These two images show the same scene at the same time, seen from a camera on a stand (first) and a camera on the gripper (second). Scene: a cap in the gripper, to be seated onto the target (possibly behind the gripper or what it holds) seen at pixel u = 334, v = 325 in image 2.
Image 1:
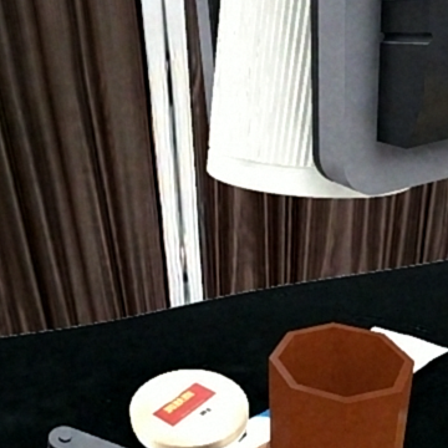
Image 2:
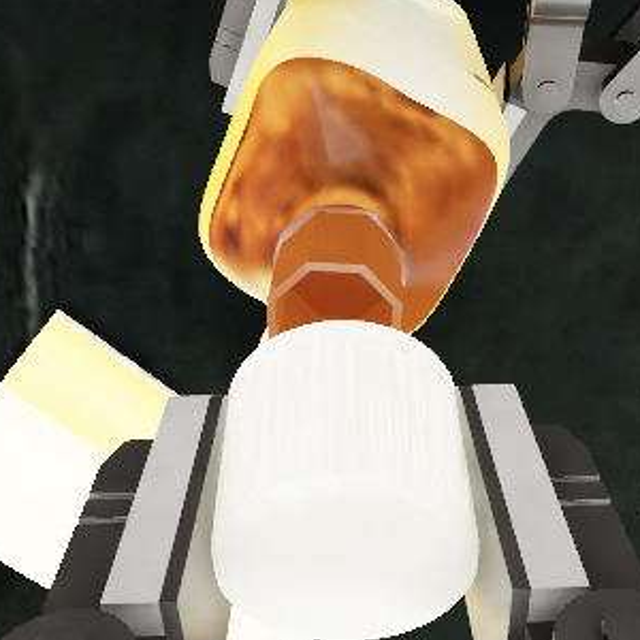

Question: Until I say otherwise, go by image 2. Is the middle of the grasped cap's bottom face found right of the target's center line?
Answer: yes
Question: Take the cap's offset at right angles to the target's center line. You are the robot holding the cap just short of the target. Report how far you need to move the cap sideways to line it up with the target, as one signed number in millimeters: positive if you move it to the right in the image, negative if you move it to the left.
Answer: -2.4 mm
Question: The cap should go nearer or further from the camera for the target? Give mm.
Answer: Further, 5.8 mm.
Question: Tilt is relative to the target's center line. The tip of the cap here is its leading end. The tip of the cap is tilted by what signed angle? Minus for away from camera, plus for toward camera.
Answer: +9°
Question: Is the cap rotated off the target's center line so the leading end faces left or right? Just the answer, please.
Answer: left
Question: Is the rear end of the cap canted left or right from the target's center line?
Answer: right
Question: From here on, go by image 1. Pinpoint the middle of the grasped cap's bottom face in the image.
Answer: [304, 174]
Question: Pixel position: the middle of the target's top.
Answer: [339, 358]
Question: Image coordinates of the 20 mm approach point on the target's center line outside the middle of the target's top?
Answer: [345, 255]
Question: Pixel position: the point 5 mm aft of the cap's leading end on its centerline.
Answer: [309, 140]
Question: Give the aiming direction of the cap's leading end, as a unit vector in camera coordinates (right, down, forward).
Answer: [0.00, 0.91, 0.40]
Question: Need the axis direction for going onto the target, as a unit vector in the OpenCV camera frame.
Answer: [0.15, 0.87, 0.48]
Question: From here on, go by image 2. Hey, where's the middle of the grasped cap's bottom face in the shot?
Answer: [342, 411]
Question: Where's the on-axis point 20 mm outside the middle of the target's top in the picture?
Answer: [326, 390]
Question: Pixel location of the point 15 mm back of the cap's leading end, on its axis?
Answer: [344, 500]
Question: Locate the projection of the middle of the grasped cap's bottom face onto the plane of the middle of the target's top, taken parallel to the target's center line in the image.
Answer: [352, 295]
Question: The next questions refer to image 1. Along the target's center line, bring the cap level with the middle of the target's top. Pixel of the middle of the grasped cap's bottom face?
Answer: [301, 356]
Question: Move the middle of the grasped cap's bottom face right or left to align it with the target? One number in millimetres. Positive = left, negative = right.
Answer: -6.2
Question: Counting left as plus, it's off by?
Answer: 6.2 mm
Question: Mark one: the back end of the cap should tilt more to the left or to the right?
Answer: left
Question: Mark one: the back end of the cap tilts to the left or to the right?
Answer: right
